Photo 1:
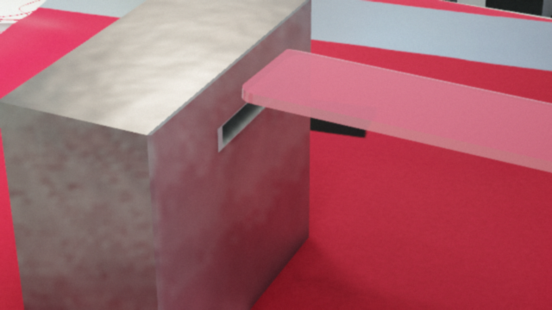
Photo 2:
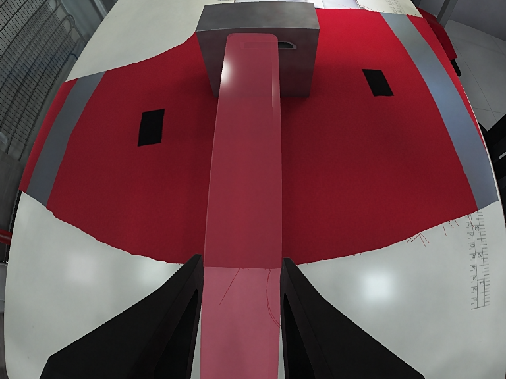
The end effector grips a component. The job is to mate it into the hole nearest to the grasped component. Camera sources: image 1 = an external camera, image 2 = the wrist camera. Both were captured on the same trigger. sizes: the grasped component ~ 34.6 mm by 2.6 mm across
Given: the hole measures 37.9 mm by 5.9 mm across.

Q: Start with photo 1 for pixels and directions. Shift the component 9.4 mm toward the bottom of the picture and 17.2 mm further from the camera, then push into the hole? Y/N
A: No. Twist the component 3 deg anticlockwise, as seen from its rear end. Then make that move, and push it straight in.

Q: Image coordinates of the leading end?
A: x=265, y=70

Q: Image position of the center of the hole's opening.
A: x=255, y=105

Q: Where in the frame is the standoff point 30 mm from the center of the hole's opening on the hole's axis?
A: x=360, y=127

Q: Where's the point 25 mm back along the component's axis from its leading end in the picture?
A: x=359, y=91

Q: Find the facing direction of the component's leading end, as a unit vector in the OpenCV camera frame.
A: [-0.91, -0.22, 0.35]

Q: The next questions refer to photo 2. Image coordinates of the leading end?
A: x=252, y=34

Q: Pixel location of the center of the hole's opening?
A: x=268, y=45

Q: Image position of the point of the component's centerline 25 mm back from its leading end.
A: x=251, y=57

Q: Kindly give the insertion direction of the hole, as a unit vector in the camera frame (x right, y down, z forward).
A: [0.05, -0.94, 0.35]

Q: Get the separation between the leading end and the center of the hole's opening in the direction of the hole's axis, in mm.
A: 8.3

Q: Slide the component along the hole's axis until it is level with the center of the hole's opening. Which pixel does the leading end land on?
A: x=253, y=28

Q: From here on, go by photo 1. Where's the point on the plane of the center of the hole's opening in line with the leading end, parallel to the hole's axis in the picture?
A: x=236, y=64
